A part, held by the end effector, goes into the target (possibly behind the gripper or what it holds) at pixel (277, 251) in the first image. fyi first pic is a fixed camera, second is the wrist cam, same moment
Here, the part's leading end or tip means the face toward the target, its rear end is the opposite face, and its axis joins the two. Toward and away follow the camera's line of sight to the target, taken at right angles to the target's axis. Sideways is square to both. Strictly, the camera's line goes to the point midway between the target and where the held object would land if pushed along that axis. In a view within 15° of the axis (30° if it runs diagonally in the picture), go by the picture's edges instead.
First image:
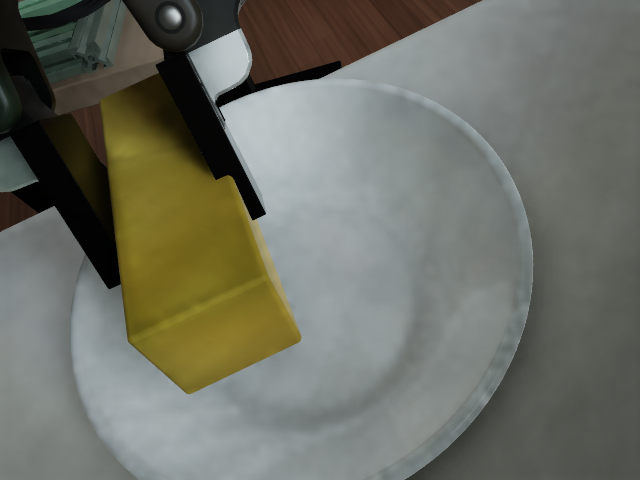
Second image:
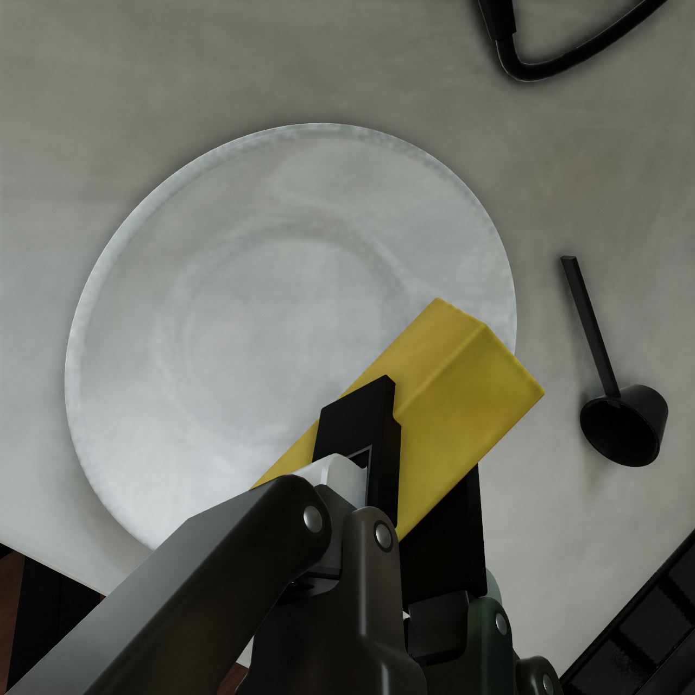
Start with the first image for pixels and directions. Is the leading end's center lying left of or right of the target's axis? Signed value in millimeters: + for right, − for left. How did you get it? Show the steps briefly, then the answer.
Leading end at [208, 238], target at [277, 251]
Gap along the axis ≈ 12.5 mm
Pushed straight in, it lands at [228, 260]
Its miss has a component of 43.7 px left
Scale that way ≈ 3.48 px/mm
Offset = 43.7 / 3.48 = 12.6 mm
Answer: -12.6
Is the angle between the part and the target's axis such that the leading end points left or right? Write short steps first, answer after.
Leading end at [208, 238]
20 mm back along its center line: [174, 190]
If it were straight, that would be at [171, 195]
The difference has a component of 4.9 px right
At about 4.19 px/mm, that's 4.9 / 4.19 = 1.2 mm
Its rear end leans asin(1.2 / 20) = 3° that way, so its leading end points left
Answer: left
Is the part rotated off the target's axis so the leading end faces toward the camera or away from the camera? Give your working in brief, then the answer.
Leading end at [208, 238]
20 mm back along its center line: [174, 190]
If it were straight, that would be at [171, 195]
The difference has a component of 2.6 px away from the camera
At about 2.81 px/mm, that's 2.6 / 2.81 = 0.9 mm
Its rear end leans asin(0.9 / 20) = 3° that way, so its leading end points toward the camera
Answer: toward
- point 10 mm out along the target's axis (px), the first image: [264, 233]
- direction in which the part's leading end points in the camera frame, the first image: [0.25, 0.58, 0.78]
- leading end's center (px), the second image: [362, 434]
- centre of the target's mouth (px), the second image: [326, 375]
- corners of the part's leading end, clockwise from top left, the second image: [437, 293], [494, 358], [293, 563], [221, 515]
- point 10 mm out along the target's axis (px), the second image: [338, 388]
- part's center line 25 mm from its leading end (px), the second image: [396, 481]
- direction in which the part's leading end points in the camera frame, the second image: [-0.31, -0.33, 0.89]
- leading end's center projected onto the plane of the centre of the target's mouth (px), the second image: [345, 415]
